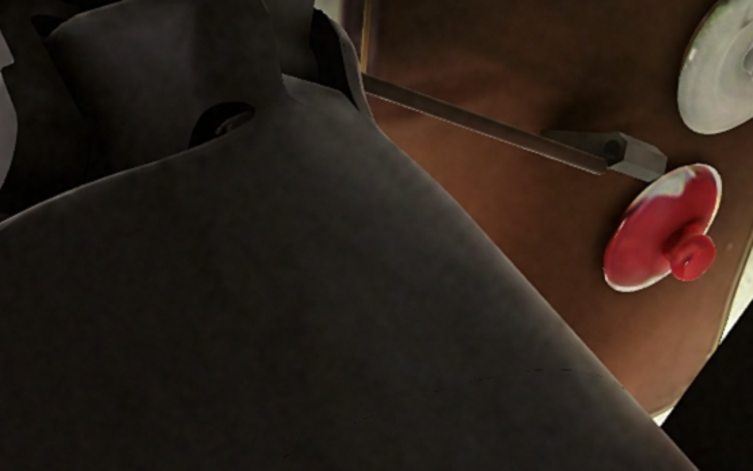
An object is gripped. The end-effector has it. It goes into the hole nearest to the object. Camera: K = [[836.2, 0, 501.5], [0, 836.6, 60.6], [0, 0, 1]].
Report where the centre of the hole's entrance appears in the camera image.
(612, 149)
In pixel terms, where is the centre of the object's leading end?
(603, 167)
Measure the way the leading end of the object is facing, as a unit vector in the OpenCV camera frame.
[0.68, 0.30, 0.67]
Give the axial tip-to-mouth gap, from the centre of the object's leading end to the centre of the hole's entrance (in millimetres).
1.6
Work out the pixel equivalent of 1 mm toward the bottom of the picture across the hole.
2.6
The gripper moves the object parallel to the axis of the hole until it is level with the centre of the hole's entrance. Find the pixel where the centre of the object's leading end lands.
(606, 168)
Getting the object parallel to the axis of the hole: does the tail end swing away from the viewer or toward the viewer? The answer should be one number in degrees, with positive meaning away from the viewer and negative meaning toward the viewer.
-3
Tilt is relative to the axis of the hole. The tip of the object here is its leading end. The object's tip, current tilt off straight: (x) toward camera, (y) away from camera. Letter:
x
